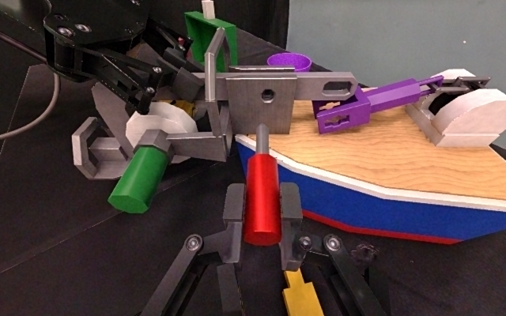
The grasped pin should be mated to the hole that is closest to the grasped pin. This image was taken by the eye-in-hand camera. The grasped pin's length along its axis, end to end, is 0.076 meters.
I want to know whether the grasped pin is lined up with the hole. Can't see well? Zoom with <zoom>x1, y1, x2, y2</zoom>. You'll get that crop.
<zoom>210, 60, 310, 160</zoom>
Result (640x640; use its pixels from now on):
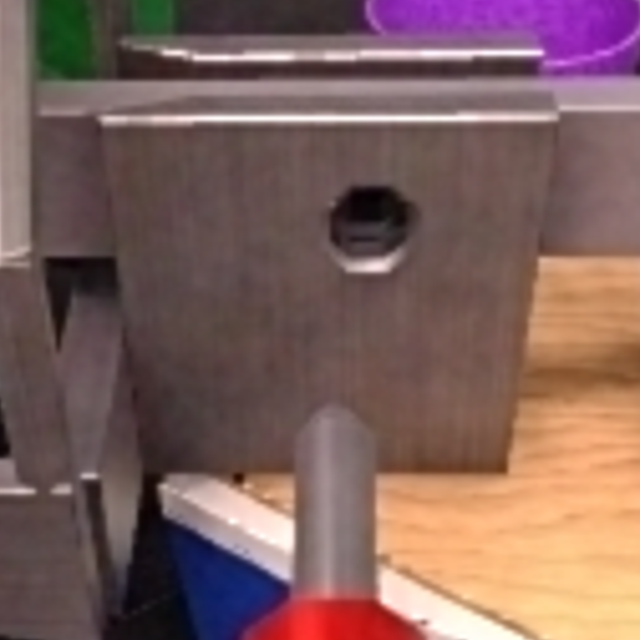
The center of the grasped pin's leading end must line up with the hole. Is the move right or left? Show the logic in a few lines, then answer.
Leading end at (334, 419), hole at (370, 228)
Gap along the axis ≈ 26.1 mm
Pushed straight in, it lands at (334, 284)
Its miss has a component of 37.8 px left
Scale that way ≈ 8.51 px/mm
Offset = 37.8 / 8.51 = 4.4 mm
Answer: Right
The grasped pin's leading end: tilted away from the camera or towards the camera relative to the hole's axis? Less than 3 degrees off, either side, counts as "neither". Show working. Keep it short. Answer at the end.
If it were straight, the grasped pin would be seen about 38° from end-on
It's seen about 39° from end-on
Its tail end leans 39 - 38 = 1° away from the camera, so its leading end points towards the camera
Answer: neither
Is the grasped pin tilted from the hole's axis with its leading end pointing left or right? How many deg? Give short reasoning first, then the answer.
Leading end at (334, 419)
20 mm back along its center line: (334, 551)
If it were straight, that would be at (334, 550)
The difference has a component of 0.1 px left
At about 10.48 px/mm, that's 0.1 / 10.48 = 0.0 mm
Its tail end leans asin(0.0 / 20) = 0° that way
Answer: 0 degrees
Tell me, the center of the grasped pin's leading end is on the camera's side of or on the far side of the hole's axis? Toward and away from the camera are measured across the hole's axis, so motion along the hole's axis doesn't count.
Far side
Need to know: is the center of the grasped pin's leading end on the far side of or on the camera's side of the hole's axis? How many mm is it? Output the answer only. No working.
7.2 mm to the far side
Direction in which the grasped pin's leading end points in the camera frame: [0.03, -0.74, 0.67]
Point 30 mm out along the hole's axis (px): (377, 385)
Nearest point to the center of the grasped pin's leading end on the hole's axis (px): (376, 362)
